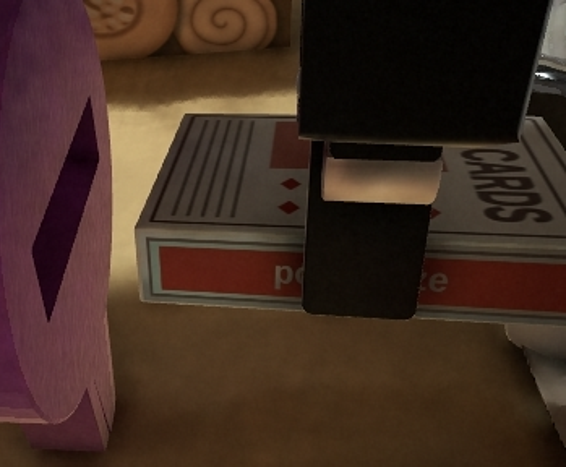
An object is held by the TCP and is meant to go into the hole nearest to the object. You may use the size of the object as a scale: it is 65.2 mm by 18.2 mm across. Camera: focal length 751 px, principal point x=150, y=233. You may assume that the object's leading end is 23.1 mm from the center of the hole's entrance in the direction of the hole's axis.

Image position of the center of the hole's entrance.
x=71, y=196

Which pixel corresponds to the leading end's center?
x=164, y=195

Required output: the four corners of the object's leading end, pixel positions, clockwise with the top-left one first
x=184, y=112, x=186, y=173, x=139, y=303, x=132, y=227

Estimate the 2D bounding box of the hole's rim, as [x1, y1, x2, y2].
[30, 93, 99, 325]

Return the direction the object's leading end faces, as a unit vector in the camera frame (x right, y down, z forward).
[-0.98, -0.04, 0.20]

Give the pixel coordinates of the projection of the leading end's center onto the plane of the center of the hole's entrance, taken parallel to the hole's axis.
x=71, y=196

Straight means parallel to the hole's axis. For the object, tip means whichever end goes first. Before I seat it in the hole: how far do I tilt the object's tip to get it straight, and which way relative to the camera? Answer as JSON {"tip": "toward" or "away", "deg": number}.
{"tip": "toward", "deg": 3.6}

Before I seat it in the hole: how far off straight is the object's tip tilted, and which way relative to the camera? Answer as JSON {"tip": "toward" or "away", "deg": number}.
{"tip": "away", "deg": 3.6}

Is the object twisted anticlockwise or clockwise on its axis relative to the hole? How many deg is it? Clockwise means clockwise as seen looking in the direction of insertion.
8.1° clockwise

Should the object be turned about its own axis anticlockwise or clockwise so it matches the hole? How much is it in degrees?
8.1° anticlockwise

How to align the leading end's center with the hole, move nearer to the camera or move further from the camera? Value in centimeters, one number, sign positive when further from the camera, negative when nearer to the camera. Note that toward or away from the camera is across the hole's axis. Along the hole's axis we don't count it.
0.0

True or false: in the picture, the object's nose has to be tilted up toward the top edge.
False

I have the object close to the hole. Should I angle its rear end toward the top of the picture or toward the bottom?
Top
